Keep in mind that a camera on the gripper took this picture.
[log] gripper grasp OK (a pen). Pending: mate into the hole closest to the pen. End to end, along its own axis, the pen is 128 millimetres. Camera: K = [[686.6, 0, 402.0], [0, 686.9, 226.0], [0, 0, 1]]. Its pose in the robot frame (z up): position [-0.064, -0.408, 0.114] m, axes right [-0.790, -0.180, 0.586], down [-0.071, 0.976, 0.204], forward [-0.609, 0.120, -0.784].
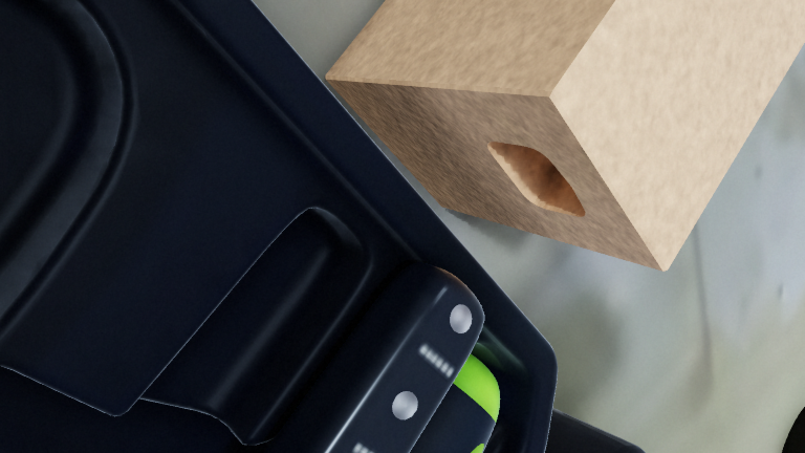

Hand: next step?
Shift the pen 1.9 mm right and 2.5 mm towards the camera. Then slide it straight in.

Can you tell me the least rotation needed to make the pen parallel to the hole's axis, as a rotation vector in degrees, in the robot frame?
[0, 0, 0]

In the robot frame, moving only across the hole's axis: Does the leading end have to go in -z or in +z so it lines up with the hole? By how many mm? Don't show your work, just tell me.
+z, 3.1 mm

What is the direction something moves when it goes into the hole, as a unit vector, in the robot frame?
[-0.53, -0.85, 0.00]

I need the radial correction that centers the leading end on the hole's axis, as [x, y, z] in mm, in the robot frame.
[0.3, -0.2, 3.1]

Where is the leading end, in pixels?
(455, 279)

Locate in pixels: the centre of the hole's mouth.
(537, 180)

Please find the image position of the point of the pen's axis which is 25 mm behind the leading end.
(361, 419)

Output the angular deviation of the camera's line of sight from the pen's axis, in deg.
78°

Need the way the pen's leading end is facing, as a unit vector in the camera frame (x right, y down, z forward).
[0.56, -0.80, 0.22]

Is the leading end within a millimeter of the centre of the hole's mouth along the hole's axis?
No

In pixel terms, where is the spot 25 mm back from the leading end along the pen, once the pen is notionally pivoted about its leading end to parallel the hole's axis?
(360, 418)

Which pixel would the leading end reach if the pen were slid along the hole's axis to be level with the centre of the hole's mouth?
(524, 178)
